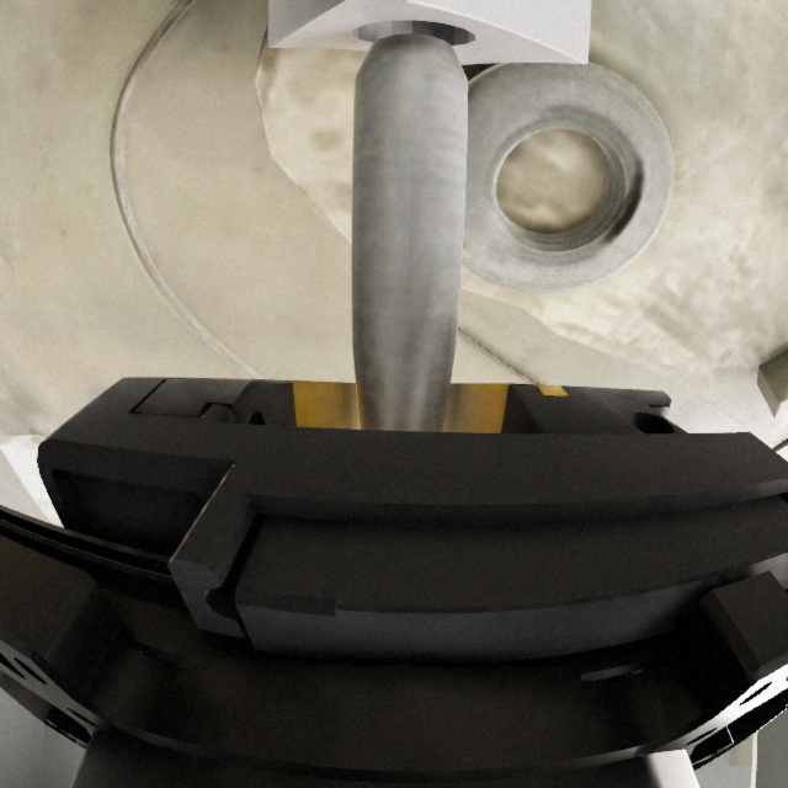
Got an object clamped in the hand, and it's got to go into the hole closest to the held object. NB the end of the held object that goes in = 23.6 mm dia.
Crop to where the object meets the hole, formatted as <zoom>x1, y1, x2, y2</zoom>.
<zoom>190, 0, 650, 460</zoom>
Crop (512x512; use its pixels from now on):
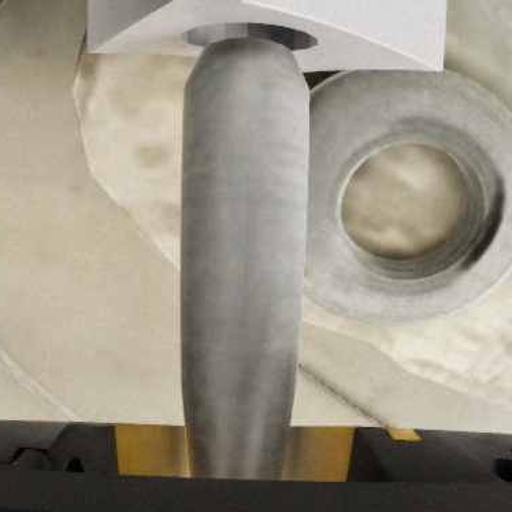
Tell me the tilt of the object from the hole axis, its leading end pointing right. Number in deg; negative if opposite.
-1
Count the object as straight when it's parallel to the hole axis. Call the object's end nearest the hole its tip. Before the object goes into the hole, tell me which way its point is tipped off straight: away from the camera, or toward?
Away
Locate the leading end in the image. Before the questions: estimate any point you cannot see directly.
[247, 56]
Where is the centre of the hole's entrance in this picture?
[248, 38]
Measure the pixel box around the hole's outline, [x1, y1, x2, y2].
[179, 22, 317, 51]
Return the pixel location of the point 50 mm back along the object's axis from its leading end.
[241, 297]
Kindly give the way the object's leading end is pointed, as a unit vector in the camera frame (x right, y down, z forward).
[0.02, -0.91, -0.42]
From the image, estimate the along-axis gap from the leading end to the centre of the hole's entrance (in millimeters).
3.9 mm
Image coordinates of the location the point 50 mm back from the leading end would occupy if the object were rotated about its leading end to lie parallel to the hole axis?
[239, 284]
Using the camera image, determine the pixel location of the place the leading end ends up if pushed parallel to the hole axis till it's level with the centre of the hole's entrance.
[247, 38]
